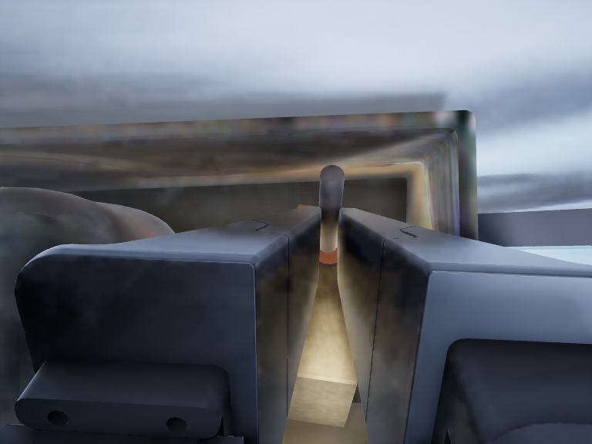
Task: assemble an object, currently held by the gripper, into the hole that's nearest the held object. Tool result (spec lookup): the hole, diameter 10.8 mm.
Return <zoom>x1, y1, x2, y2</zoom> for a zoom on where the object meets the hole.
<zoom>260, 150, 380, 270</zoom>
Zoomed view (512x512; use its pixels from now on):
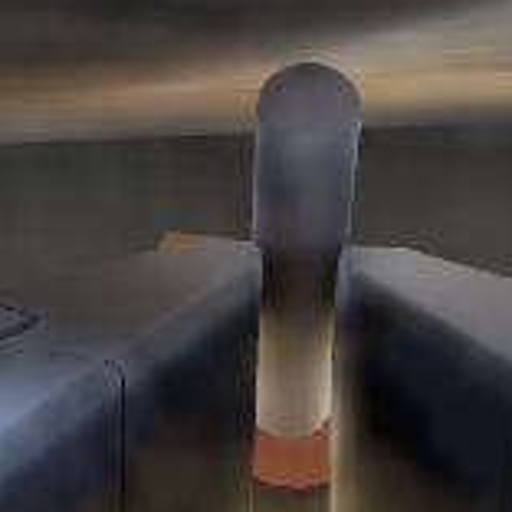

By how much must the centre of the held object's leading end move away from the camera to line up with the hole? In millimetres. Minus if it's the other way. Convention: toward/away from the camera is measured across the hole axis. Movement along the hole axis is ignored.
0.6

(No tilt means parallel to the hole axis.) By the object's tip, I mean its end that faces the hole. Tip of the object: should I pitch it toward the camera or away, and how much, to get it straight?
Toward, 2.6°
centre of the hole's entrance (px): [293, 414]
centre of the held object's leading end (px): [288, 404]
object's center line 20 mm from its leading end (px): [300, 233]
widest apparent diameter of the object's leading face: 86 px
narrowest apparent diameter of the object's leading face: 74 px
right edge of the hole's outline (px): [377, 422]
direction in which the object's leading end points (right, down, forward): [0.02, 0.52, 0.85]
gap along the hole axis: 2.1 mm
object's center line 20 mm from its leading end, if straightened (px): [305, 221]
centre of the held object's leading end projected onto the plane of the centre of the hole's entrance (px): [287, 421]
